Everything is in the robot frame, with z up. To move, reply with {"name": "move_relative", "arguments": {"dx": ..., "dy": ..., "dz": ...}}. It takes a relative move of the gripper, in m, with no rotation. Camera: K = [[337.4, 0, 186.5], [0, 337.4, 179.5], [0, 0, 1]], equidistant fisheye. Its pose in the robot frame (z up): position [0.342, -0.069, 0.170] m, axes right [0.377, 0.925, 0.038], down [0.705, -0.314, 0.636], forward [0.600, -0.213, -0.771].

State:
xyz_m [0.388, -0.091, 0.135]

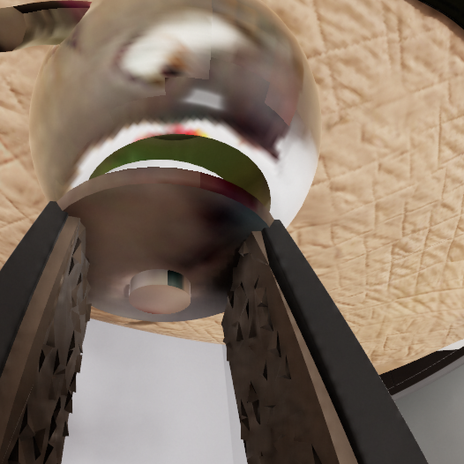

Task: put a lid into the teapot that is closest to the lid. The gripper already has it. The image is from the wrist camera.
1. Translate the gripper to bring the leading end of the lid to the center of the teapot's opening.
{"name": "move_relative", "arguments": {"dx": 0.000, "dy": 0.004, "dz": -0.002}}
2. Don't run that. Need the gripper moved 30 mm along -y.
{"name": "move_relative", "arguments": {"dx": 0.000, "dy": -0.030, "dz": 0.000}}
